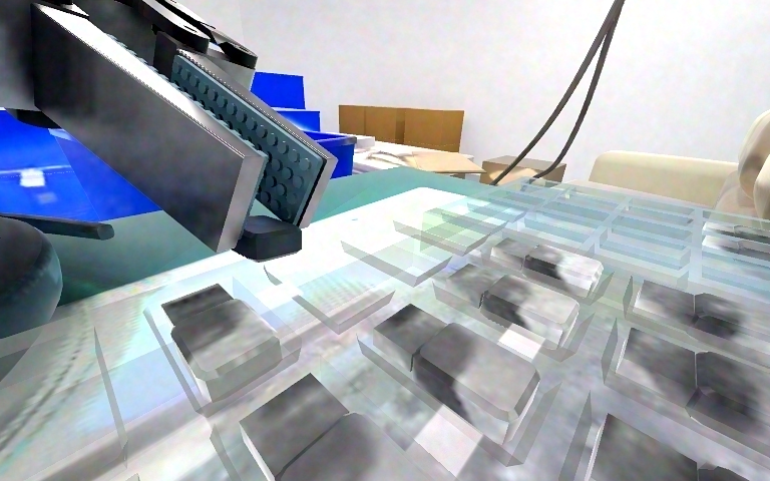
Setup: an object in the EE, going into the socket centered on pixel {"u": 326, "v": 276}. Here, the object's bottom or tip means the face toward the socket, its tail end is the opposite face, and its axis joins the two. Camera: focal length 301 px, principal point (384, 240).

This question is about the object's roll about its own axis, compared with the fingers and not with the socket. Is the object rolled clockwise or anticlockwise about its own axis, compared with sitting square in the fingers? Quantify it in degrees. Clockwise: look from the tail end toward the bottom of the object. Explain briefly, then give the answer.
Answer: Across its bottom, its midline runs from (224, 250) to (274, 240)
Square in the fingers, that would run from (228, 251) to (270, 239)
So it's rolled about 11° clockwise
So: clockwise, 11 degrees
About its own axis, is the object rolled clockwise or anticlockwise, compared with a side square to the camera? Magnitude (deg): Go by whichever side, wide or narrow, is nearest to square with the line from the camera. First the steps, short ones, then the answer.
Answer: Across its bottom, its midline runs from (224, 250) to (274, 240)
Square to the camera, that would run from (221, 246) to (278, 243)
So it's rolled about 29° anticlockwise
So: anticlockwise, 29 degrees
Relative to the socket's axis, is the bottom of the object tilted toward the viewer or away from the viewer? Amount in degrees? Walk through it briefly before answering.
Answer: If it were straight, the object would be seen about 66° from end-on
It's seen about 72° from end-on
Its tail end leans 72 - 66 = 6° away from the viewer, so its bottom points toward the viewer
So: toward, 6 degrees
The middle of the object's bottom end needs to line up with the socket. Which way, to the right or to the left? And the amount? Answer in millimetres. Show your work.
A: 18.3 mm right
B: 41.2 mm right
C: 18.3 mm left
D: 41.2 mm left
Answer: Bottom at (251, 244), socket at (326, 276)
Gap along the axis ≈ 5.4 mm
Pushed straight in, it lands at (254, 262)
Its miss has a component of 69.9 px to the left
Scale that way ≈ 3.81 px/mm
Offset = 69.9 / 3.81 = 18.3 mm
So: A
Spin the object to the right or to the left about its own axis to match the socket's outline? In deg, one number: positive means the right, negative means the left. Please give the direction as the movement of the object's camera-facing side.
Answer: -5
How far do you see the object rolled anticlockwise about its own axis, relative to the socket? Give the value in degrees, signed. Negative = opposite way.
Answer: 5
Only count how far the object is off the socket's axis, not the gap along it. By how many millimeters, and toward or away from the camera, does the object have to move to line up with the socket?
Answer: 13.3 mm toward the camera.
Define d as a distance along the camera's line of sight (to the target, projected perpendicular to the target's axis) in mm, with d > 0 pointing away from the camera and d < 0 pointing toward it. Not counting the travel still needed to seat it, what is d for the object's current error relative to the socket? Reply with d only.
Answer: 13.3
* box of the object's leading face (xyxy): [205, 231, 299, 263]
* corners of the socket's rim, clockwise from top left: (260, 265), (318, 244), (398, 288), (338, 324)
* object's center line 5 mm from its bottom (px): (250, 227)
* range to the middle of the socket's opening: 8.2 cm
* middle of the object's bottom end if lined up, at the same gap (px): (325, 258)
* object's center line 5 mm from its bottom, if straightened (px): (248, 228)
